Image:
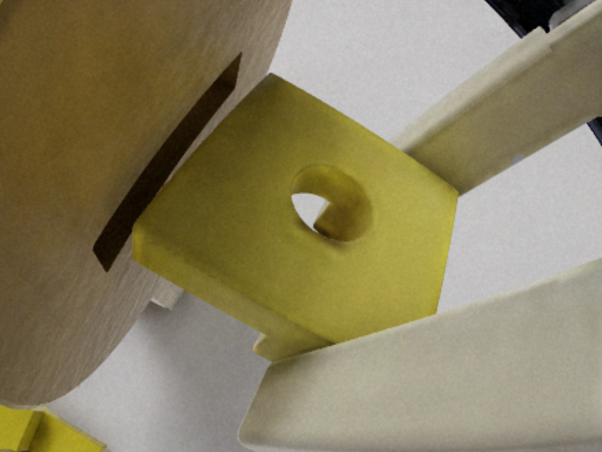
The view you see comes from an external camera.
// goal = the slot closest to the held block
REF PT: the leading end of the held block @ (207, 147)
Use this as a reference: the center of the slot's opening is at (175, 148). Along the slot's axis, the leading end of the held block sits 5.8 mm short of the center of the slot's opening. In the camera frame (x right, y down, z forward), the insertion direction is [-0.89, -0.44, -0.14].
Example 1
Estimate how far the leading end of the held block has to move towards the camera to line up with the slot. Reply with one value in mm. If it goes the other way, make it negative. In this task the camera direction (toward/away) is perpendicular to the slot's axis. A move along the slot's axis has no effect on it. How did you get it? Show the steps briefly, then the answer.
Leading end at (207, 147), slot at (175, 148)
Gap along the axis ≈ 5.8 mm
Pushed straight in, it lands at (181, 136)
Its miss has a component of 0.5 px towards the camera
Scale that way ≈ 1.64 px/mm
Offset = 0.5 / 1.64 = 0.3 mm
Answer: -0.3

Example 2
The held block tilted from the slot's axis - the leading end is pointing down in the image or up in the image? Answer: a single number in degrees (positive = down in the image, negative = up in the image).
-4

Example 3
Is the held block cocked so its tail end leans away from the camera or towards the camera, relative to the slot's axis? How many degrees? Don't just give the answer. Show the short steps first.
If it were straight, the held block would be seen about 75° from end-on
It's seen about 77° from end-on
Its tail end leans 77 - 75 = 2° away from the camera, so its leading end points towards the camera
Answer: 2° away

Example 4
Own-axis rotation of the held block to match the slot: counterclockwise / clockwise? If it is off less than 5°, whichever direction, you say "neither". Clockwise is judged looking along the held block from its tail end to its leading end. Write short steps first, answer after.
Across its leading end, its midline runs from (129, 244) to (263, 87)
Matched to the slot, that would run from (131, 254) to (268, 74)
So it's rolled about 9° clockwise
Answer: counterclockwise

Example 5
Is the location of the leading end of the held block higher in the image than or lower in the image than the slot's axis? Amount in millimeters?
2.6 mm higher

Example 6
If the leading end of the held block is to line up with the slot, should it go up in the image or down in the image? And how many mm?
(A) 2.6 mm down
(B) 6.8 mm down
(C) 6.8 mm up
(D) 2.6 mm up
A

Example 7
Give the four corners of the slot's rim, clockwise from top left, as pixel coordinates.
(242, 50), (235, 88), (106, 273), (91, 248)

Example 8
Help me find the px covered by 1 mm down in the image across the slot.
5.2

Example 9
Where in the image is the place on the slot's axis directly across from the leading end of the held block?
(201, 160)
